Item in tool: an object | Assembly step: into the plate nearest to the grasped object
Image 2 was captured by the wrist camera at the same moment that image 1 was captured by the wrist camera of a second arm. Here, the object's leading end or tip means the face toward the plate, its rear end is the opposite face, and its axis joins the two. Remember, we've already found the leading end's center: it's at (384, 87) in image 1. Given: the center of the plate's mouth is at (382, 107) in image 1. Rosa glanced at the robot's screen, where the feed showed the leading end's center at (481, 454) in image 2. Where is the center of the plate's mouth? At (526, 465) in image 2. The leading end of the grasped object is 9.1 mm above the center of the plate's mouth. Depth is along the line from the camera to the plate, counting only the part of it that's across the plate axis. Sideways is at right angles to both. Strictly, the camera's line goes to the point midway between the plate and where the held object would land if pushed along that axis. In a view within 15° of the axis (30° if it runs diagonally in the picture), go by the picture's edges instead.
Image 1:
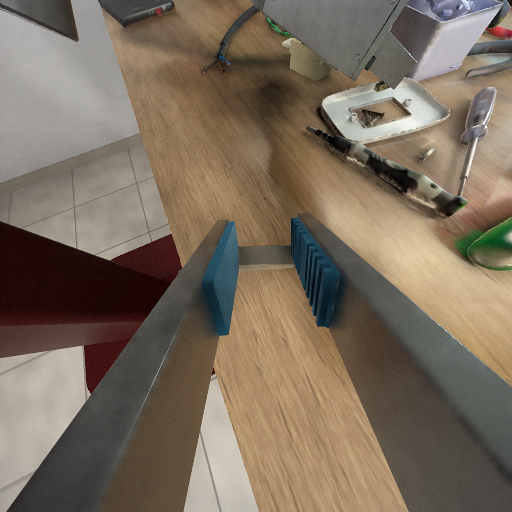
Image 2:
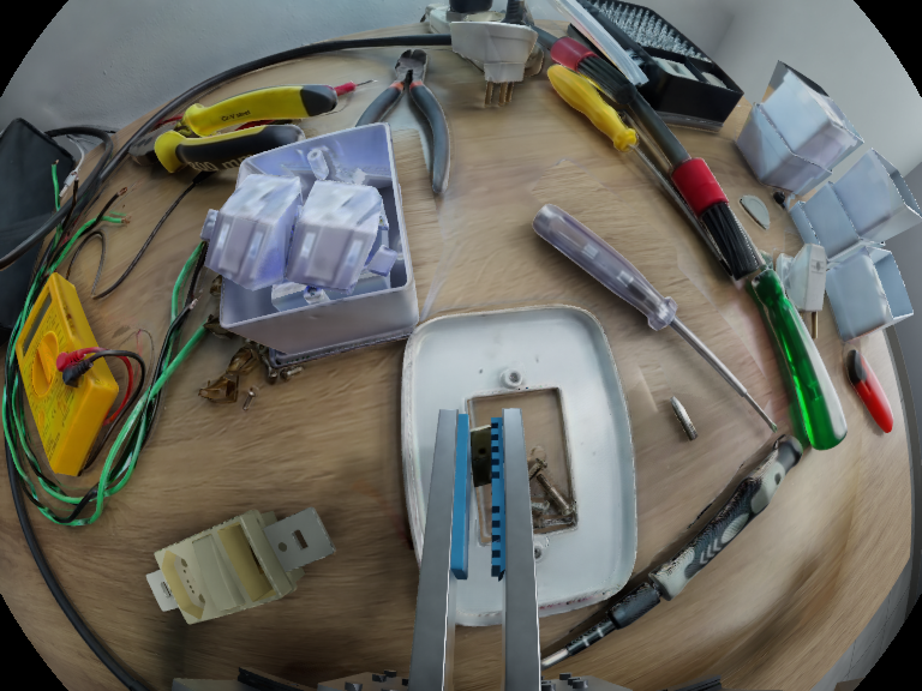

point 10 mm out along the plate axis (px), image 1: (388, 96)
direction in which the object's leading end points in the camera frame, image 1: [0.22, 0.33, 0.92]
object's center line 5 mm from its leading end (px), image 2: (482, 456)
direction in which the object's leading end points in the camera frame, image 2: [-0.01, 0.14, 0.99]
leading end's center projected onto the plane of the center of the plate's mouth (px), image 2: (479, 454)
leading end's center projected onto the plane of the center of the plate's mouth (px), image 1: (379, 97)
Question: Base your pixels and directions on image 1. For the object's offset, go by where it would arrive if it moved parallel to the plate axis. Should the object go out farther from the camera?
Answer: No
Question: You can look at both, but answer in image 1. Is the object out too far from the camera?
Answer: Yes
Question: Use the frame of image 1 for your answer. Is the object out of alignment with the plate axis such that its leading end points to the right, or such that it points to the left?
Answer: right
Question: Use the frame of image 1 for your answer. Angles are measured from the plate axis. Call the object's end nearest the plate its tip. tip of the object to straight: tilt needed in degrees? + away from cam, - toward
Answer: -5°
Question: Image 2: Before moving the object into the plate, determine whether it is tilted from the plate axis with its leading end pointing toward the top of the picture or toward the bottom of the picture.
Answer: up
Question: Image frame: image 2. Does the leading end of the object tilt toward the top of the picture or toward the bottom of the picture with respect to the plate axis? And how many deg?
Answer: up, 9 degrees
